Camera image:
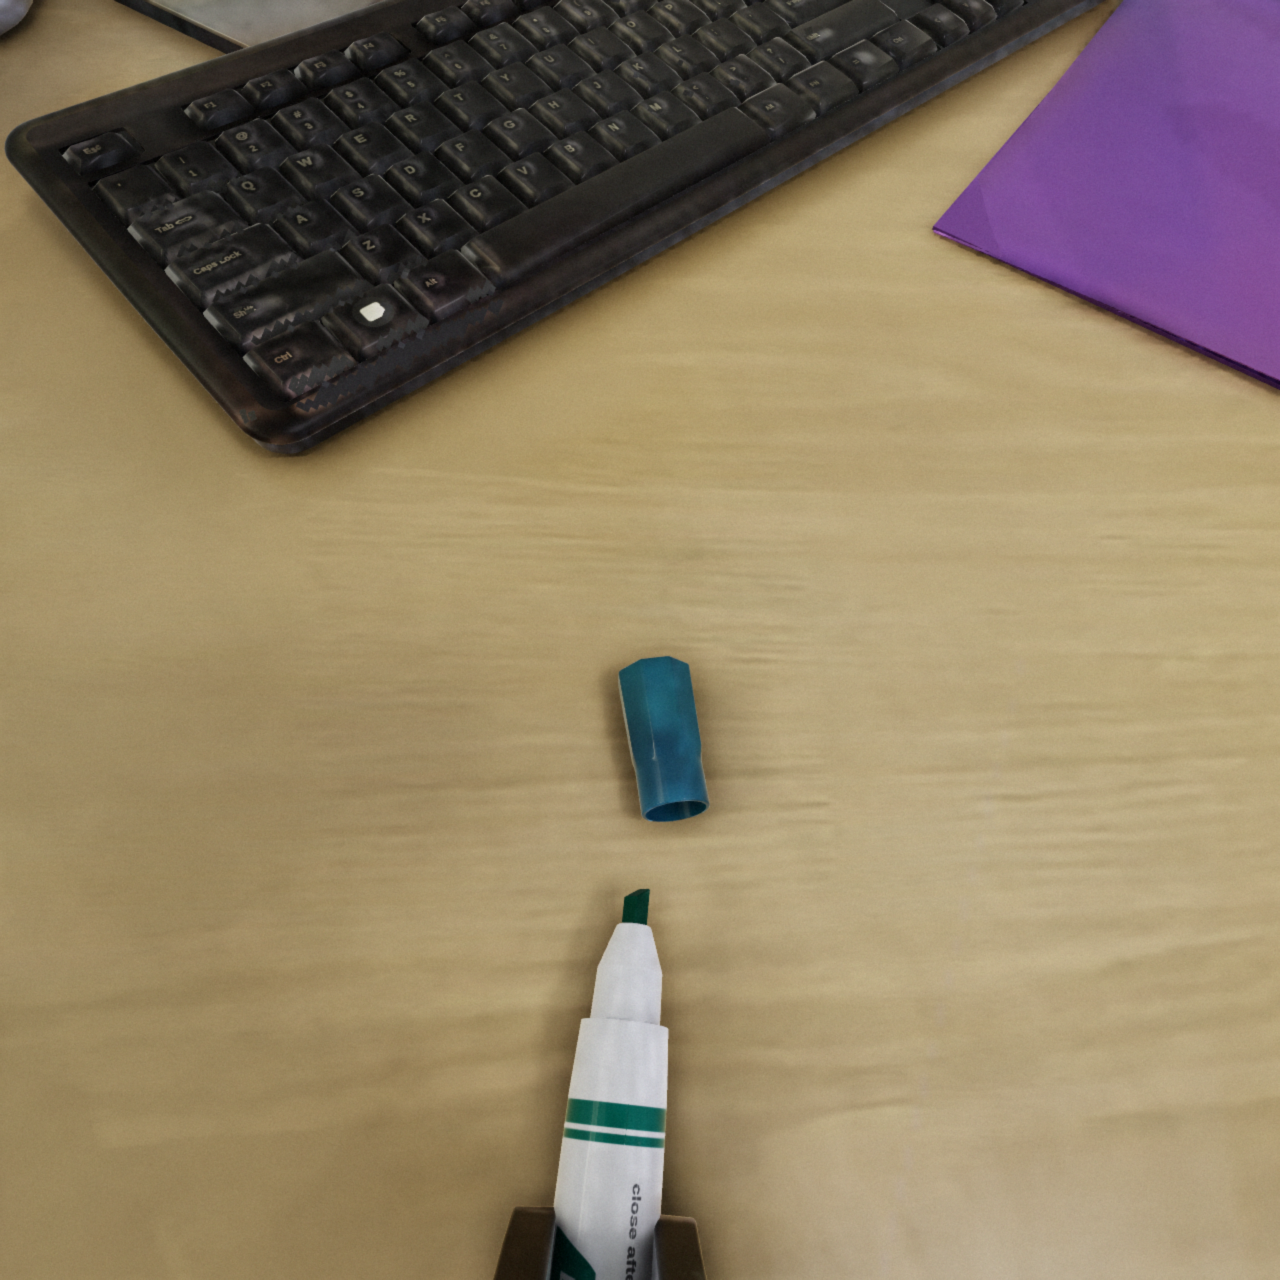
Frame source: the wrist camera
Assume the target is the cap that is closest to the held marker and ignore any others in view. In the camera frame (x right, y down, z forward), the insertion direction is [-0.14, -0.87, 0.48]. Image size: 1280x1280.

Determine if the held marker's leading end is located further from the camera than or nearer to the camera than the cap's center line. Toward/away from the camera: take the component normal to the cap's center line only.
nearer

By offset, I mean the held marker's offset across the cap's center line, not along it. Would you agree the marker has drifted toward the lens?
Yes

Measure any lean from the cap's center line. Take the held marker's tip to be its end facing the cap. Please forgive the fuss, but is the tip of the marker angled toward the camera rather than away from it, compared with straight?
No

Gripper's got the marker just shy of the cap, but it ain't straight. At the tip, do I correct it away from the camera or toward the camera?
Toward

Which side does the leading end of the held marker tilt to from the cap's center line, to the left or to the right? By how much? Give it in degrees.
right, 13 deg

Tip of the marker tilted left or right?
Right

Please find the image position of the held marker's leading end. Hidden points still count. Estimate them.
(640, 887)

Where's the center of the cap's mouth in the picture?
(675, 811)

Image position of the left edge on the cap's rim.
(645, 816)

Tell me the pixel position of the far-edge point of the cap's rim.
(676, 820)

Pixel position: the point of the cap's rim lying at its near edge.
(675, 802)

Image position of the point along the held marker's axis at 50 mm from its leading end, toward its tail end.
(611, 1194)

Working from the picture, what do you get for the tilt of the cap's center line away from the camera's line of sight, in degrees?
73 deg

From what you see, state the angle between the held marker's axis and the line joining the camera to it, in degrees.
77 deg

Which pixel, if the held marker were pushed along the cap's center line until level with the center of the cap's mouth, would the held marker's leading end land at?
(629, 809)
